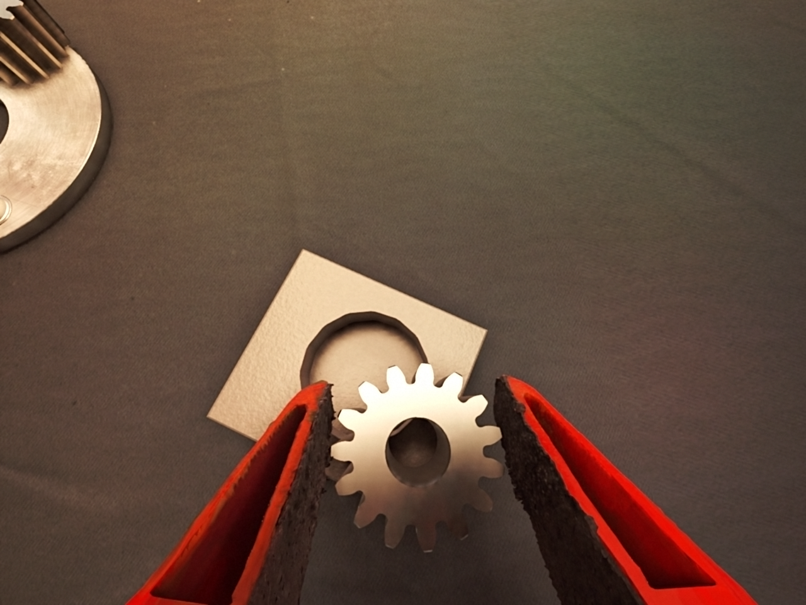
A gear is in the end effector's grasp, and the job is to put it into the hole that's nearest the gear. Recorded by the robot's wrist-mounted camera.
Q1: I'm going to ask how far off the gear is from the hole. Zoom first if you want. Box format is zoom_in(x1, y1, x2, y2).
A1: zoom_in(130, 185, 550, 605)
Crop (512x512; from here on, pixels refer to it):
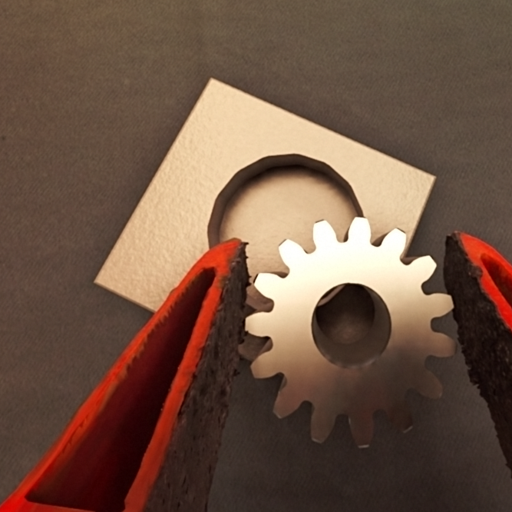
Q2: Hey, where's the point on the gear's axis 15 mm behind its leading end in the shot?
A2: [348, 318]
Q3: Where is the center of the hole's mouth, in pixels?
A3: [286, 229]
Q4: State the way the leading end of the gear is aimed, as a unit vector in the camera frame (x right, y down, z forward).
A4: [-0.02, 0.27, 0.96]
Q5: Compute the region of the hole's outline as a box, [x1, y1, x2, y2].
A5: [206, 153, 364, 314]
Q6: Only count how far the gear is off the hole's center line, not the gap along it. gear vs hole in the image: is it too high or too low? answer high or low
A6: low
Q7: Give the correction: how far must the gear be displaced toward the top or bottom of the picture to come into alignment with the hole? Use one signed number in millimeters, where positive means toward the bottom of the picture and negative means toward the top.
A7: -21 mm
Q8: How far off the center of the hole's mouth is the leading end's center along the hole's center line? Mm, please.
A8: Hard to tell when looking along the axis: roughly 0 to 10 mm. A look from the side would settle it.
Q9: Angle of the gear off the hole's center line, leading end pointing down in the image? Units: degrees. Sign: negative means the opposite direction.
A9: 0
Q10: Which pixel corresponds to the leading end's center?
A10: [345, 310]
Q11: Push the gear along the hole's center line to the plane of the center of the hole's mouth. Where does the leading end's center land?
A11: [343, 308]
